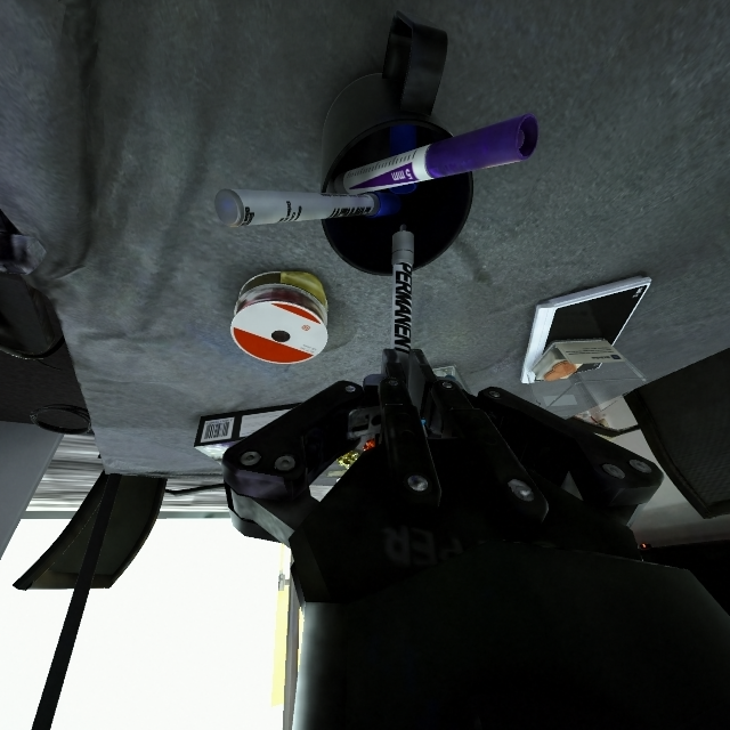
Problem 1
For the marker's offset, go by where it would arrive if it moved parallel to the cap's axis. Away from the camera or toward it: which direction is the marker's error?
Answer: Toward the camera.
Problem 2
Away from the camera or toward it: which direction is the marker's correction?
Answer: Away from the camera.
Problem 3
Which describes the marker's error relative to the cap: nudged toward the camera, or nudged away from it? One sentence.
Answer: It's nudged toward the camera.
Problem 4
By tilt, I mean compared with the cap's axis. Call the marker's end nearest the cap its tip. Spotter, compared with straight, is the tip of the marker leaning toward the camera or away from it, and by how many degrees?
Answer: Away from the camera, 12°
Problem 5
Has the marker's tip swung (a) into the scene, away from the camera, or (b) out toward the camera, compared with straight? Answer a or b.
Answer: a
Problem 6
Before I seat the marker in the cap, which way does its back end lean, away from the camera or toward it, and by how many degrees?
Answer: Toward the camera, by 12 degrees.
